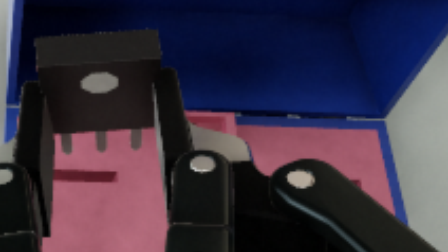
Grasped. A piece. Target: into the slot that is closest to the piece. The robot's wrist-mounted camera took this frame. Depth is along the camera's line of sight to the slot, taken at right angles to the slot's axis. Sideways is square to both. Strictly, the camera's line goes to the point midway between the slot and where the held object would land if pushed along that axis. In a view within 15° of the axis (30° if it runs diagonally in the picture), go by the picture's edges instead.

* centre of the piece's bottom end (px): [101, 151]
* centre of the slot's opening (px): [80, 175]
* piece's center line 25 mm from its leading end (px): [99, 108]
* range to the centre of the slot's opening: 27.3 cm
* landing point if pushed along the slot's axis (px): [86, 188]
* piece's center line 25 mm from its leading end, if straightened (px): [115, 118]
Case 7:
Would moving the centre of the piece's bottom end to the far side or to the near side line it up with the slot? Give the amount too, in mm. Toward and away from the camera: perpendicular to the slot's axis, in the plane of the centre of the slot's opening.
far side, 3 mm
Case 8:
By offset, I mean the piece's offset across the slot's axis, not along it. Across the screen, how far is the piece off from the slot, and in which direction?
3 mm to the right
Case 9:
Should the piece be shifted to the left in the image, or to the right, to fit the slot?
It should be shifted to the left.
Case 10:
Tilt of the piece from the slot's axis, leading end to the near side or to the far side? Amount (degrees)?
near side, 3°
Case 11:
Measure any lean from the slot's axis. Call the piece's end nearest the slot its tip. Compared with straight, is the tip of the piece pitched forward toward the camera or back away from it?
The tip is pitched forward toward the camera.
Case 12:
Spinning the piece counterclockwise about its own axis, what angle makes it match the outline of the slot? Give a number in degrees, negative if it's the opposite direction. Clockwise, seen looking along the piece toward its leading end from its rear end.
-2
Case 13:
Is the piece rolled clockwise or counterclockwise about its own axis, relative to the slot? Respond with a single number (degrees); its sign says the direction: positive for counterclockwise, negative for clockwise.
2
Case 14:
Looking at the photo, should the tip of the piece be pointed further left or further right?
It should be pointed further left.
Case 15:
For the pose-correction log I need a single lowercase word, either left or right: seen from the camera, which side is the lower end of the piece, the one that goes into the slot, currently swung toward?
right
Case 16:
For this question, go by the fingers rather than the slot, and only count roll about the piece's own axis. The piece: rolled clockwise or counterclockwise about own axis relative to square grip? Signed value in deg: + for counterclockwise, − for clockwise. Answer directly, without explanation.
1
